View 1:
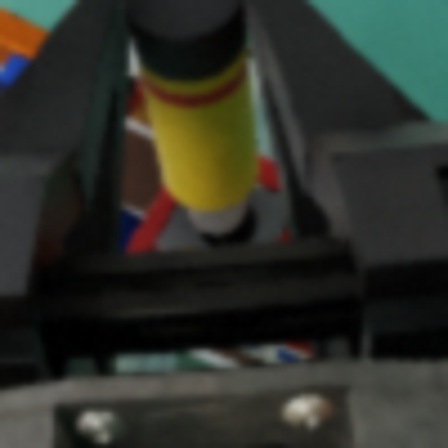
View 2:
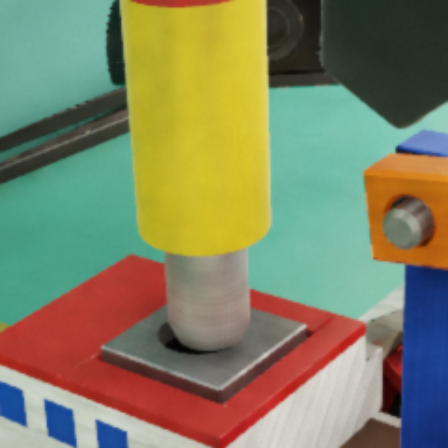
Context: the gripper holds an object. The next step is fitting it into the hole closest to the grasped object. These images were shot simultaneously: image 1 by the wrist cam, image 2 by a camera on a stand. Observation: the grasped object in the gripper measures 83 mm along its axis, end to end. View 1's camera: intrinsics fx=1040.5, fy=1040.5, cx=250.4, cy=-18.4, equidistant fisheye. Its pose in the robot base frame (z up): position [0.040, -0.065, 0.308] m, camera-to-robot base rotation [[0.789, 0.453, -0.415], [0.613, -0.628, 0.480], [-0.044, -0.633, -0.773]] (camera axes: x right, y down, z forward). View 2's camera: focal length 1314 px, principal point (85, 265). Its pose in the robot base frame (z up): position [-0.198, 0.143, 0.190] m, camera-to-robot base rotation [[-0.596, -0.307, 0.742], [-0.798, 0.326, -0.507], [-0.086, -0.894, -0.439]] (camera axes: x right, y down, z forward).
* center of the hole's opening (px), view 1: (227, 223)
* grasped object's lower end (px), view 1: (218, 214)
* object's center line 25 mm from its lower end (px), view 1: (209, 160)
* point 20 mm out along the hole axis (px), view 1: (222, 185)
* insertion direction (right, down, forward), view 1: [0.04, 0.63, 0.77]
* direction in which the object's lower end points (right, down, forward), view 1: [0.05, 0.67, 0.74]
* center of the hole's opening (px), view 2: (199, 333)
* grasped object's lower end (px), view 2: (209, 332)
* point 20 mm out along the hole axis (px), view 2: (193, 230)
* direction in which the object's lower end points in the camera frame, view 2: [0.09, 0.87, 0.48]
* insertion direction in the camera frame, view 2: [0.09, 0.89, 0.44]
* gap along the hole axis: 1.3 mm
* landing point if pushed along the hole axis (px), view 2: (210, 339)
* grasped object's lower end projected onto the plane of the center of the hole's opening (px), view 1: (218, 216)
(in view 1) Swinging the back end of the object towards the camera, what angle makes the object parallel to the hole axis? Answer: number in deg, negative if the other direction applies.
3
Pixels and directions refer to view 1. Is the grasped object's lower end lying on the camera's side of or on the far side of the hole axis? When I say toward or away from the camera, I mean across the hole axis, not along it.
far side
